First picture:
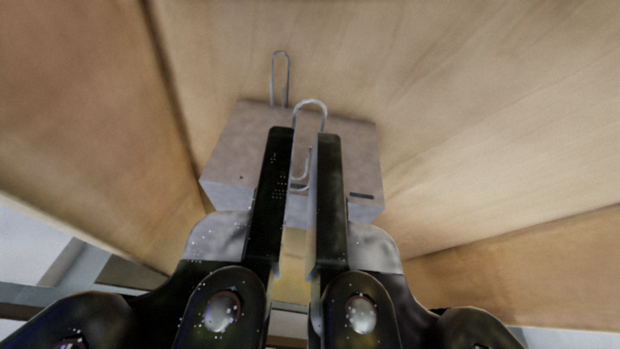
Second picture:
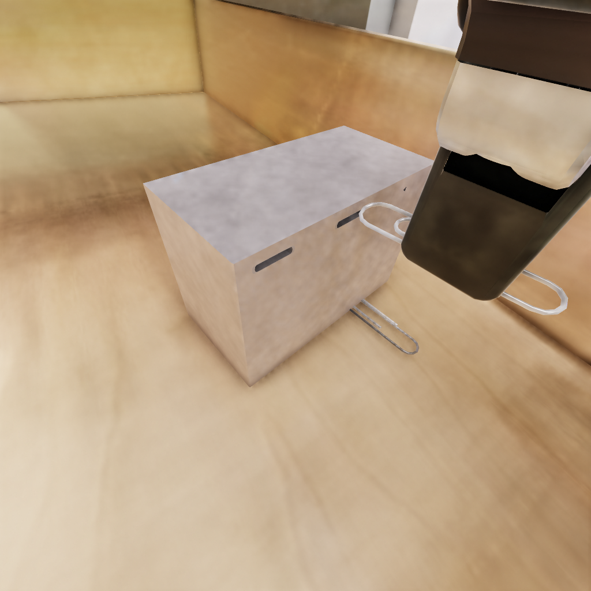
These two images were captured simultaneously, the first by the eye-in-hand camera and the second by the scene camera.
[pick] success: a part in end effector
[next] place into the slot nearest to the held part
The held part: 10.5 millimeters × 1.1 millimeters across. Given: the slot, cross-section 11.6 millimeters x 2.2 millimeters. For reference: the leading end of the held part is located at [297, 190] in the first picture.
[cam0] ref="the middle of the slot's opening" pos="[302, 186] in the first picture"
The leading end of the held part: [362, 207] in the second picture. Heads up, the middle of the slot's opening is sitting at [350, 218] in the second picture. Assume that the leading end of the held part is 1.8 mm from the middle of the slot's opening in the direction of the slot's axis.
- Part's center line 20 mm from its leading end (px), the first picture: [300, 165]
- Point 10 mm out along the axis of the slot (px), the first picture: [304, 174]
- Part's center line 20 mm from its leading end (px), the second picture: [429, 239]
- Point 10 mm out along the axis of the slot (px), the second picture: [379, 234]
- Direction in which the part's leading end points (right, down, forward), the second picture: [-0.69, -0.54, 0.49]
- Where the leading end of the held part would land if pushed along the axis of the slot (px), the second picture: [357, 204]
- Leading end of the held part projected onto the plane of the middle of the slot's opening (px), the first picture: [297, 192]
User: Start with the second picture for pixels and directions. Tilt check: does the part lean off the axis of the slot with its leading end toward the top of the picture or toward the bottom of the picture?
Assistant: Down
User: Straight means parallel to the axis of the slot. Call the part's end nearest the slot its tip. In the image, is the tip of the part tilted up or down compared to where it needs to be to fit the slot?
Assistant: down
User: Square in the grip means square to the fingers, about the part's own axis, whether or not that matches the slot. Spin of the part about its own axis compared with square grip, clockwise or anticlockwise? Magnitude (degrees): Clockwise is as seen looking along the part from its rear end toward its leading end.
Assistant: 8° anticlockwise
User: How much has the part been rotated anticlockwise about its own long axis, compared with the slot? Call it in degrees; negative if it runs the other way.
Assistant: 12
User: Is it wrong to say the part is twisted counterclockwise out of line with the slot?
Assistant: No
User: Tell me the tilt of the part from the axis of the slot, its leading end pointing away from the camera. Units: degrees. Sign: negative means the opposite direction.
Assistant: 1
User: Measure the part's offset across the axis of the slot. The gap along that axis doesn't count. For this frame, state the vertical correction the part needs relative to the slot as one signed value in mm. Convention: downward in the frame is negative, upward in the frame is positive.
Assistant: -4.1 mm
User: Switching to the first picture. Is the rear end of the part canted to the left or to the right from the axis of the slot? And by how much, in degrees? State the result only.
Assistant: 1° left
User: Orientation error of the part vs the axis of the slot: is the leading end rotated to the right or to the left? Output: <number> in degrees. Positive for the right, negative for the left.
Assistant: 1
